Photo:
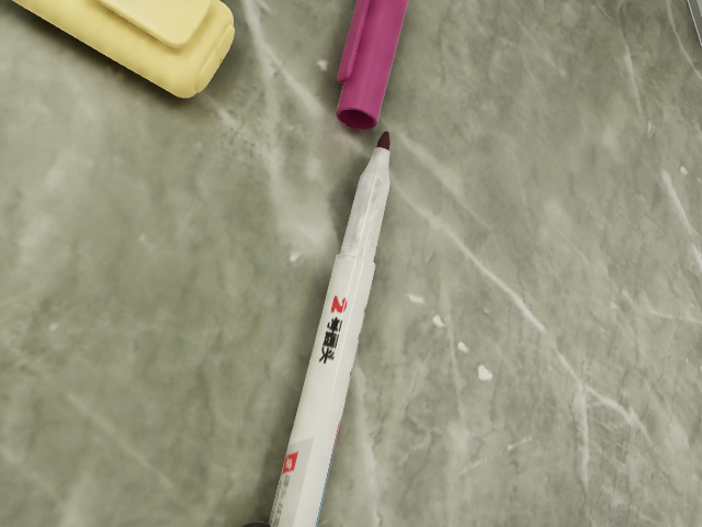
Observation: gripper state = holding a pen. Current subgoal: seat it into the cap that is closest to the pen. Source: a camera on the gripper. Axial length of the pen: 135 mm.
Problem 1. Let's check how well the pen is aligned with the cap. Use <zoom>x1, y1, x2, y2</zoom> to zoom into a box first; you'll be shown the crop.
<zoom>300, 90, 450, 240</zoom>
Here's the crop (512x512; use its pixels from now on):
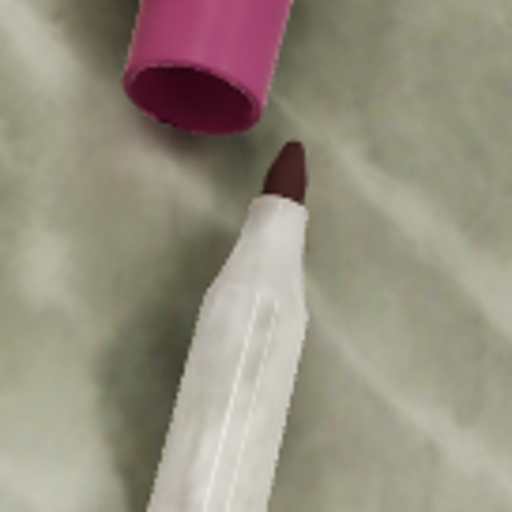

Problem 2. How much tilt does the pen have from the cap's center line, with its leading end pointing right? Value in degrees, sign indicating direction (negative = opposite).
0

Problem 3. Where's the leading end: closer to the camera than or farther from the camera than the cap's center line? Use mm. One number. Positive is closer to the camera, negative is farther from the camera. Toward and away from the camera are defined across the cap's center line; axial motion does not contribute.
-1.7

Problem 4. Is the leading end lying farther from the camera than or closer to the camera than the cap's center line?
Farther

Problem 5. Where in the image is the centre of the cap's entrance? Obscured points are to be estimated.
(191, 99)

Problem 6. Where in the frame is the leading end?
(295, 142)

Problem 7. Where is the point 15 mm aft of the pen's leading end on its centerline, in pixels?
(252, 322)

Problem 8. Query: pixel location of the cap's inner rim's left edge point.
(130, 84)

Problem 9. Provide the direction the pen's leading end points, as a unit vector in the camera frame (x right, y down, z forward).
[0.23, -0.96, 0.18]

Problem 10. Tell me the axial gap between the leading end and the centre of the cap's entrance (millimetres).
0.4

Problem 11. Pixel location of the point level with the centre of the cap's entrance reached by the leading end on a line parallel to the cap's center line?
(296, 137)

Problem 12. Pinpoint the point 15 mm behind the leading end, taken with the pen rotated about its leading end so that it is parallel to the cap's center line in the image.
(252, 323)
